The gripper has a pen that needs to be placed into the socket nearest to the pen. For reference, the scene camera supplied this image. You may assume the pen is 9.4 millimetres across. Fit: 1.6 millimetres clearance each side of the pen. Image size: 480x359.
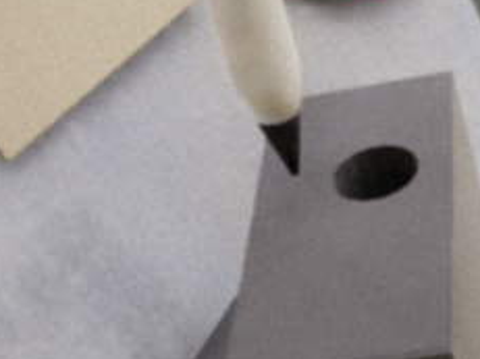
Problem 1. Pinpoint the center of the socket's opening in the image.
(375, 172)
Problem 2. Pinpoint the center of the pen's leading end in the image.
(296, 176)
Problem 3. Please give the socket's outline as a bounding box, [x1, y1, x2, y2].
[332, 145, 418, 201]
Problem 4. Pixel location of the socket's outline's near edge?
(384, 197)
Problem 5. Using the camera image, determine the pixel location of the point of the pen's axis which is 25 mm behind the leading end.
(253, 30)
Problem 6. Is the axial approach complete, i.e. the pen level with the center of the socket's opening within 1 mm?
No
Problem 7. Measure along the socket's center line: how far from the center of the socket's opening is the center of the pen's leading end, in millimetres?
4 mm
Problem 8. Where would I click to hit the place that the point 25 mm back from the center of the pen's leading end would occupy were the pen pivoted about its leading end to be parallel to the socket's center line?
(245, 28)
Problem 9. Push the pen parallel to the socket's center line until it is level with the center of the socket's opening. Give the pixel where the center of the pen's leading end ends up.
(303, 198)
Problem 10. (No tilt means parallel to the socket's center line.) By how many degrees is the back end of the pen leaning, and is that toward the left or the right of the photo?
2.1°, toward the right.
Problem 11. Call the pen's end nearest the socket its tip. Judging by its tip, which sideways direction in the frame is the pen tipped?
Left
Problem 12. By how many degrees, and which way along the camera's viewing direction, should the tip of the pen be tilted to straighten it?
2.5° toward the camera
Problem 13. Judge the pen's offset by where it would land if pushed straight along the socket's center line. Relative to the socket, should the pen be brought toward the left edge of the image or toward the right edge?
It should be brought toward the right edge.
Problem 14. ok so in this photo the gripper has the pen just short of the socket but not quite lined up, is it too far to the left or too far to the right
too far to the left
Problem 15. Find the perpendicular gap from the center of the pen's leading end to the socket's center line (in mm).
11 mm
